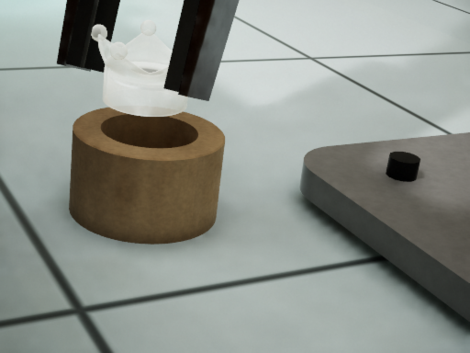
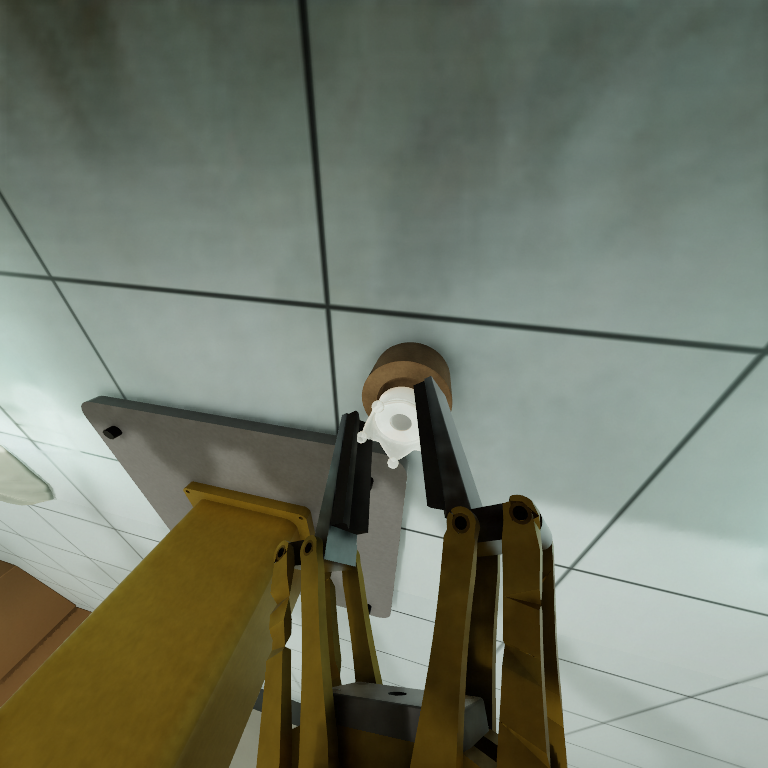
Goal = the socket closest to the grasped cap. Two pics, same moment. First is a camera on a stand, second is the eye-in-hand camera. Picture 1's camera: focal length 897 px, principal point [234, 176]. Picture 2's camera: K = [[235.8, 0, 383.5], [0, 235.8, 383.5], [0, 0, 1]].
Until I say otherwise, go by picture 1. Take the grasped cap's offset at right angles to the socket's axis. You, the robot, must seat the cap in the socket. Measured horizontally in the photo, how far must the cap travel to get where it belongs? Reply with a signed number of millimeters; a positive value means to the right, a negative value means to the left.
+3 mm
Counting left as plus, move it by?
-3 mm
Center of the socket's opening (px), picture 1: [149, 130]
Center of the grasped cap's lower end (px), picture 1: [144, 102]
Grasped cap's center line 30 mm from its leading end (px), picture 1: [150, 38]
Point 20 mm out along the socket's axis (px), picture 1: [153, 89]
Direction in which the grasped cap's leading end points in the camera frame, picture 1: [-0.12, 0.91, 0.39]
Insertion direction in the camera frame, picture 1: [-0.11, 0.92, 0.38]
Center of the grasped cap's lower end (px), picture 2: [403, 409]
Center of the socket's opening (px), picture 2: [405, 403]
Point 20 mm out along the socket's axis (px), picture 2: [401, 418]
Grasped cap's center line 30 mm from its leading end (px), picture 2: [397, 438]
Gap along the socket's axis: 14 mm
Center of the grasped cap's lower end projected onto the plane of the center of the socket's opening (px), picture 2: [406, 399]
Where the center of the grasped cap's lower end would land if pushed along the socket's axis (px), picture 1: [142, 130]
